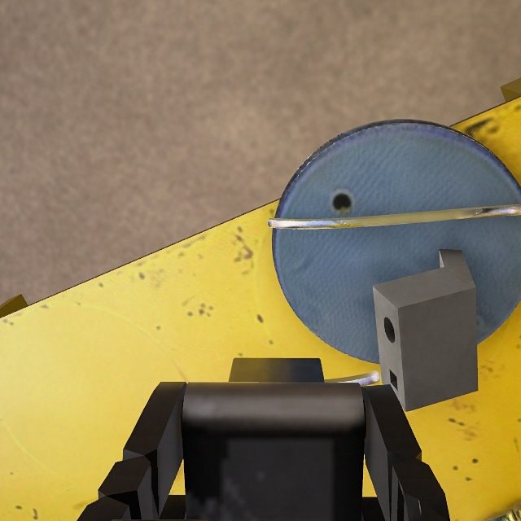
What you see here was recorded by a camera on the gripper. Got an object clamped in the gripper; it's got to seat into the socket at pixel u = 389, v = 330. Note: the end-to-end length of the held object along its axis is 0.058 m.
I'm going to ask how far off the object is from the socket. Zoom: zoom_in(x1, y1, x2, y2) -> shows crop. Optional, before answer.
zoom_in(300, 290, 450, 440)
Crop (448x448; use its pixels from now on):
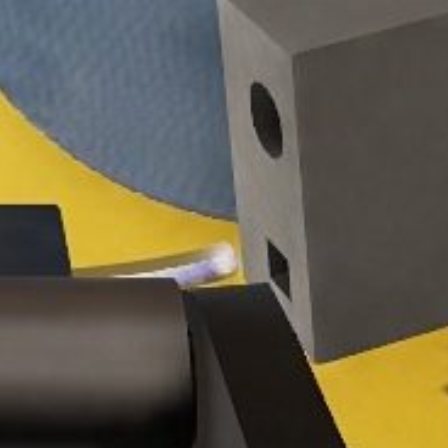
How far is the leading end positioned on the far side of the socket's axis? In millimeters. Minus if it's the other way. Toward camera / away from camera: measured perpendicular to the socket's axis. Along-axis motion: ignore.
-6.1
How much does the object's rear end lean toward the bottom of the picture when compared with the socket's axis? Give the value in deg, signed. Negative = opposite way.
-8.1
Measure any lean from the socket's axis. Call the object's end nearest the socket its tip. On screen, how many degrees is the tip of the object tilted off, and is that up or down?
8.1°, down
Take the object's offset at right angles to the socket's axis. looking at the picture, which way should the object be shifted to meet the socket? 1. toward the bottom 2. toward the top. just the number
2
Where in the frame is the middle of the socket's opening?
(266, 120)
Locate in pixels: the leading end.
(236, 259)
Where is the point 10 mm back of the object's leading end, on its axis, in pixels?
(132, 272)
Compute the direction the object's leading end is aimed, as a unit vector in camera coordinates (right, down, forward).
[0.99, -0.10, 0.13]
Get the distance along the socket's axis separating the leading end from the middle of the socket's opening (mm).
9.0 mm
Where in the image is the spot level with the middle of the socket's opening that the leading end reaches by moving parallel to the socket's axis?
(325, 233)
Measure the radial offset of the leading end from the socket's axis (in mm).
13.3 mm
